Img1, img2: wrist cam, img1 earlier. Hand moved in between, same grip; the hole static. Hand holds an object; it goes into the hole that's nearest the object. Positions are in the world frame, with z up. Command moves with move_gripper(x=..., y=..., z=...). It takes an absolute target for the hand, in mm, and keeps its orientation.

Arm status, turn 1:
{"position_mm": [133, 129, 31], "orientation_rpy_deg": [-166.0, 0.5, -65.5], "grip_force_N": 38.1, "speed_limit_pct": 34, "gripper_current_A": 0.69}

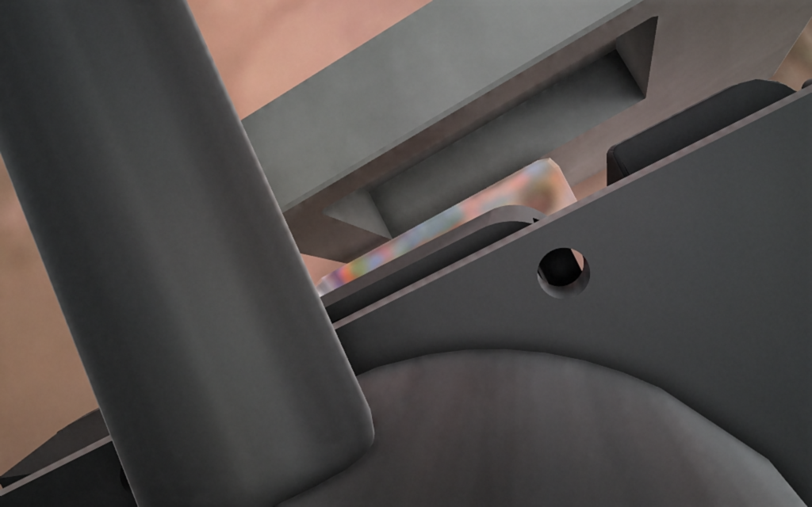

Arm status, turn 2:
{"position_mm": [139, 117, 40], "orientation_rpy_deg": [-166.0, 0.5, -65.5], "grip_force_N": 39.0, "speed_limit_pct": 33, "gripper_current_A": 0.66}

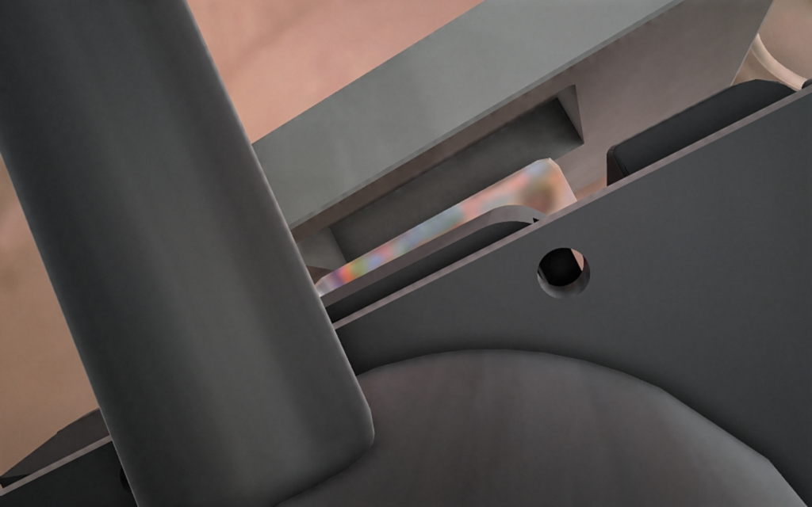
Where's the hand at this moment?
[139, 117, 40]
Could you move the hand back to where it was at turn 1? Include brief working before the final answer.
Now at [139, 117, 40]
Move by [-6, 12, -9]
x: 139 - 6 = 133
y: 117 + 12 = 129
z: 40 - 9 = 31
Final answer: move_gripper(x=133, y=129, z=31)
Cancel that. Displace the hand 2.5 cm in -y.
move_gripper(x=139, y=92, z=40)
